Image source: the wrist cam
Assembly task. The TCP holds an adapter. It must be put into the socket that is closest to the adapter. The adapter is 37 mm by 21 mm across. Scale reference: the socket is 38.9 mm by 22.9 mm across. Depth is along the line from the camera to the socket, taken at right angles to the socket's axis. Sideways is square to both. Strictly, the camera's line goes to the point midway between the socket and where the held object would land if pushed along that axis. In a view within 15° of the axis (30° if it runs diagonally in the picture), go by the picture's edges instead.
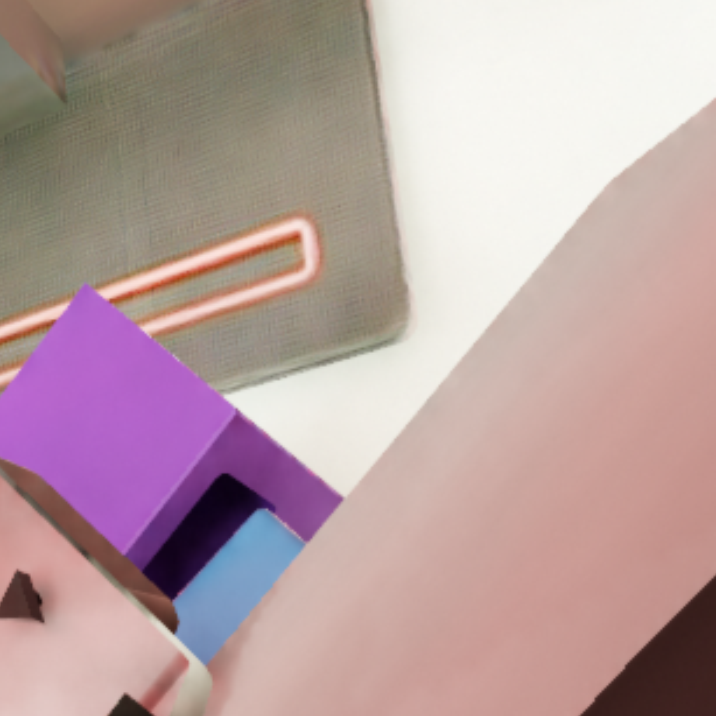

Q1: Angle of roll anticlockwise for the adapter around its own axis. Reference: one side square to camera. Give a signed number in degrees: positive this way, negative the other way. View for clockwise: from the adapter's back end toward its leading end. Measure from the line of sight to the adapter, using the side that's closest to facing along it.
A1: +3.3
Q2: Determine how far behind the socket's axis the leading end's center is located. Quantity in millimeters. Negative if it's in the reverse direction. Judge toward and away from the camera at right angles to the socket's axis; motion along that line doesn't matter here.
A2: +0.2
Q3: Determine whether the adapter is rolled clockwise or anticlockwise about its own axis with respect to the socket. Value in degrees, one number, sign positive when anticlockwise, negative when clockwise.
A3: -7.5
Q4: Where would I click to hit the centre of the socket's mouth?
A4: (183, 576)
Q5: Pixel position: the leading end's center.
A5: (203, 598)
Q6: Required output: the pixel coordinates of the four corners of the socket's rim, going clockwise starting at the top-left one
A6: (222, 469), (279, 508), (148, 669), (78, 651)
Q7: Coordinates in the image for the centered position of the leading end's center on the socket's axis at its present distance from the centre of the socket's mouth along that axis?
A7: (203, 597)
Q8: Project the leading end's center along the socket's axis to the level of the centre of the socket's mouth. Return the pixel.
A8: (182, 578)
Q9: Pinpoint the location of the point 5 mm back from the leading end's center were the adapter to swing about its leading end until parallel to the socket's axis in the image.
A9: (221, 616)
